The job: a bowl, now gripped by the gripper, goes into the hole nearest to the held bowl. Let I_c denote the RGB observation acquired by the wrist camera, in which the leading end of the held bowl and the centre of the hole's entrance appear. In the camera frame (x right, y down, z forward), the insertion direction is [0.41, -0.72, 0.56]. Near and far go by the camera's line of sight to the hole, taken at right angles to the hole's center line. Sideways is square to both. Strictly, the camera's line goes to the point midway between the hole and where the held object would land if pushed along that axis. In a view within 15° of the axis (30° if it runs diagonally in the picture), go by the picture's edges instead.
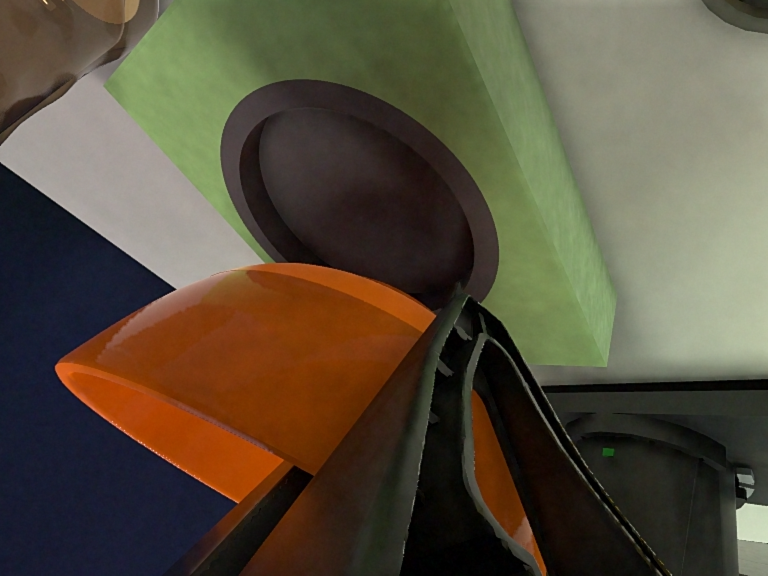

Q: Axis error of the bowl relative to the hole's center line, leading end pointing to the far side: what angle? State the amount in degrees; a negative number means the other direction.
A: 0
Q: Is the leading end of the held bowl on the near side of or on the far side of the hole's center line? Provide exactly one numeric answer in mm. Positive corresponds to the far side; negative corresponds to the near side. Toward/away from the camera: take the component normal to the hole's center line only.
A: 6.5
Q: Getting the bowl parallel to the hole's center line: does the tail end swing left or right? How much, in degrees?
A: left, 1 deg
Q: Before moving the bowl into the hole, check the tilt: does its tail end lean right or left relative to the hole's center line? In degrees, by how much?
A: right, 1 deg
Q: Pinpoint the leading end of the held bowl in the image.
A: (378, 333)
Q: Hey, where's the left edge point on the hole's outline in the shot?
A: (239, 162)
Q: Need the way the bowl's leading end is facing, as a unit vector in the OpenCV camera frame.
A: [0.40, -0.72, 0.56]
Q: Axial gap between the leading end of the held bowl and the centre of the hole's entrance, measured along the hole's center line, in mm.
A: 23.2 mm
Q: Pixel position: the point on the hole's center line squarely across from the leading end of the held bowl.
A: (314, 281)
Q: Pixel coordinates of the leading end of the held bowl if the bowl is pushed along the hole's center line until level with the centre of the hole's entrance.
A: (407, 280)
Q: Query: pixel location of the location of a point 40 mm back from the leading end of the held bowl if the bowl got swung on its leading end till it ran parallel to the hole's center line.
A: (313, 453)
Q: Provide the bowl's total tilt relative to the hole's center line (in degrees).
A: 1 deg
